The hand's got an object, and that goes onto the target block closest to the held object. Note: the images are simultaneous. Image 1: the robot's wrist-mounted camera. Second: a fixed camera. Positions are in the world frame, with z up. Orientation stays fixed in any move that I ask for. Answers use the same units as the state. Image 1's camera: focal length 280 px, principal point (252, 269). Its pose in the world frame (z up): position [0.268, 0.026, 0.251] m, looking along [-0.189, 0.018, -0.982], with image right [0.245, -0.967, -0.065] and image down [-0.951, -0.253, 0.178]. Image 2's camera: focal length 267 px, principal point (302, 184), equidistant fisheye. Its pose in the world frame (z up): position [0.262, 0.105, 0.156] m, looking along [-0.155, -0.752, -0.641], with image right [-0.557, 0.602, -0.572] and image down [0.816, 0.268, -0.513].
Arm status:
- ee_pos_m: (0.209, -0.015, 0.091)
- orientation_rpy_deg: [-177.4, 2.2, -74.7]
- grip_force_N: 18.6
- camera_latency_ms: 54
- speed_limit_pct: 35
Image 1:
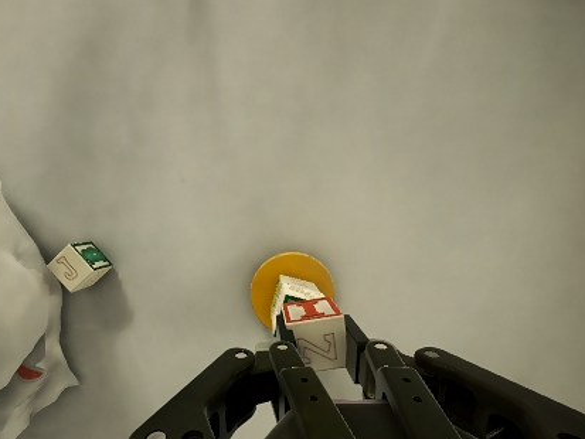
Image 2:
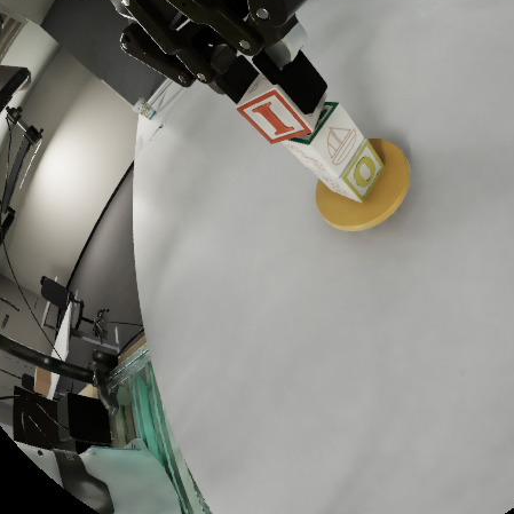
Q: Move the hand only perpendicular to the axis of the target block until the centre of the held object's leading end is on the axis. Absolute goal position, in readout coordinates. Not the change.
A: (0.208, -0.011, 0.091)

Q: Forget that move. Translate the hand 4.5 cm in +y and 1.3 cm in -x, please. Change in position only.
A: (-0.013, 0.045, 0.000)
